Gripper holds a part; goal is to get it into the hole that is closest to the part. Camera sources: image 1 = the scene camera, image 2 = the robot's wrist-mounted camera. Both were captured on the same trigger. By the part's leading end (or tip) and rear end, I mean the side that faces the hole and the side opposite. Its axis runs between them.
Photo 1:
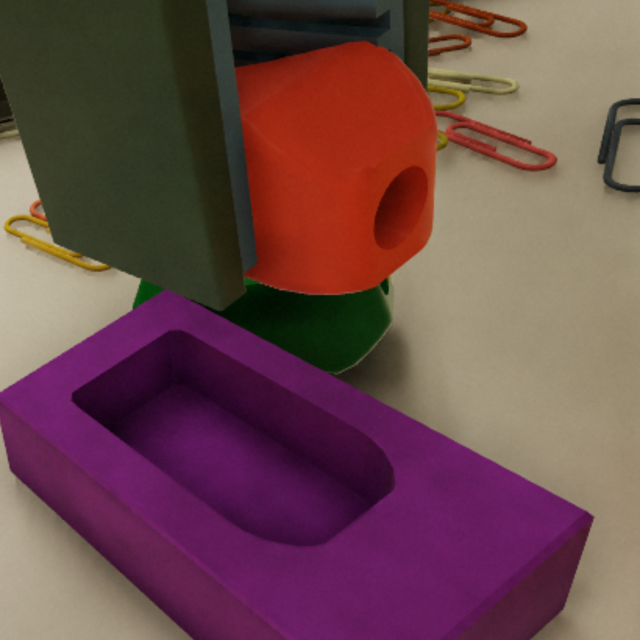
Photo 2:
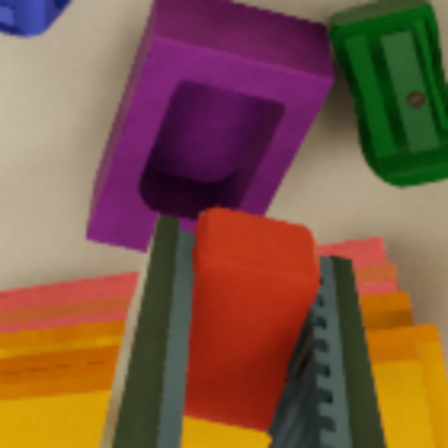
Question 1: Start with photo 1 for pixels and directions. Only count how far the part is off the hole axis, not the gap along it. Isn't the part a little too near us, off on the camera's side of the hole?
No
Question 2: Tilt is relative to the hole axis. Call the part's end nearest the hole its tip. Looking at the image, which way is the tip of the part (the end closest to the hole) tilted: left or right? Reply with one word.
right
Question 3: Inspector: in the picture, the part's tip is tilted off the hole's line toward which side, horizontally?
Right
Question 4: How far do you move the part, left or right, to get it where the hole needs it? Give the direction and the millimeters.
2.2 mm left
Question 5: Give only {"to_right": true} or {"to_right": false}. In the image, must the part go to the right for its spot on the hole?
{"to_right": false}
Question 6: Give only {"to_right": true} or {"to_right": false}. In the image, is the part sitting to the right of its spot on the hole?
{"to_right": true}
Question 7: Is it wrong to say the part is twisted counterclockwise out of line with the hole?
No
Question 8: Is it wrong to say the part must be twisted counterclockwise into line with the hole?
Yes
